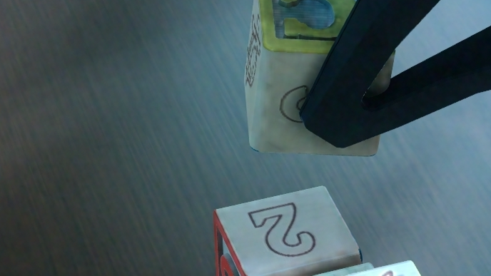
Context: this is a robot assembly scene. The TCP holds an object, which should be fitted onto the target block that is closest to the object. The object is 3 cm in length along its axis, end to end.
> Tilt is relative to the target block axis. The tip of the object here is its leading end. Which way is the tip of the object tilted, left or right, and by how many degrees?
Left, 7 degrees
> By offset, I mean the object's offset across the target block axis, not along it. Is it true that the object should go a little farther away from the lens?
Yes
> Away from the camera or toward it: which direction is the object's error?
Toward the camera.
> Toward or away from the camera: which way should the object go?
Away from the camera
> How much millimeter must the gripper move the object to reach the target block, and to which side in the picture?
6.1 mm to the left
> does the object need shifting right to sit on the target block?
no
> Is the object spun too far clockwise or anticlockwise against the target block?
clockwise
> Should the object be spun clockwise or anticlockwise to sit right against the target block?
anticlockwise
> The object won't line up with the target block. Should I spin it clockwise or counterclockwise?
Spin it 14° counterclockwise.
